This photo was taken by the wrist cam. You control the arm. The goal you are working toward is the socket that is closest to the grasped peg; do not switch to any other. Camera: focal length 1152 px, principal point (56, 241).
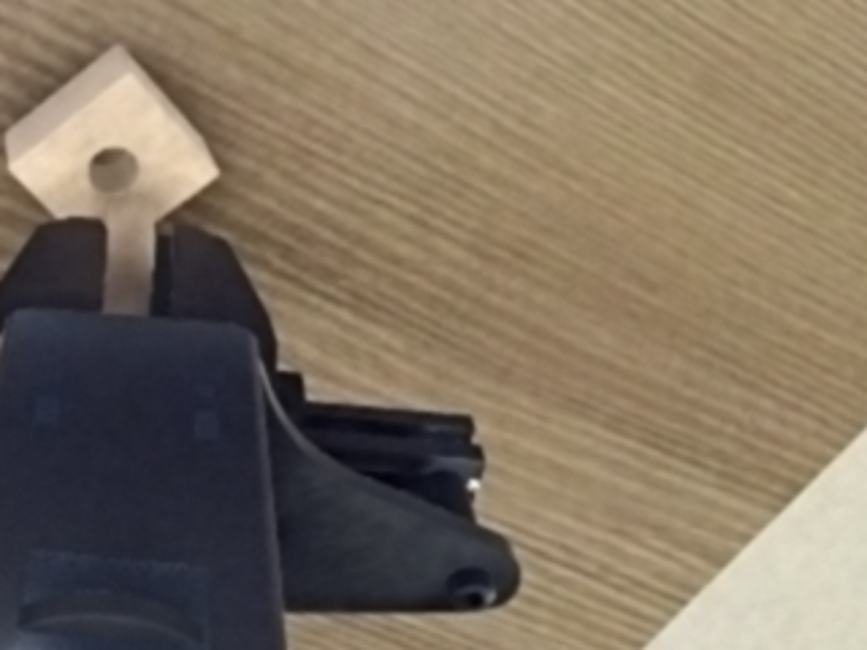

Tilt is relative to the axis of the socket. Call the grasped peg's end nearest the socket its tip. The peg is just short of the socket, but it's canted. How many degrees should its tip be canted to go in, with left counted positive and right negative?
+11°
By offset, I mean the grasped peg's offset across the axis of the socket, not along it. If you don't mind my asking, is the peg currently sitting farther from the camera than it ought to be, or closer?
farther
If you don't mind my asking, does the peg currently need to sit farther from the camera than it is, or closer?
closer
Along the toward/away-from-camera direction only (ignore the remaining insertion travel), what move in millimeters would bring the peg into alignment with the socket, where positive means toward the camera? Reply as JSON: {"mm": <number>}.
{"mm": 8.4}
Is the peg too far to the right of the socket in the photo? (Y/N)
Y
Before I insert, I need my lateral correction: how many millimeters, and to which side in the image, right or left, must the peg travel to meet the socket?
1.1 mm, left
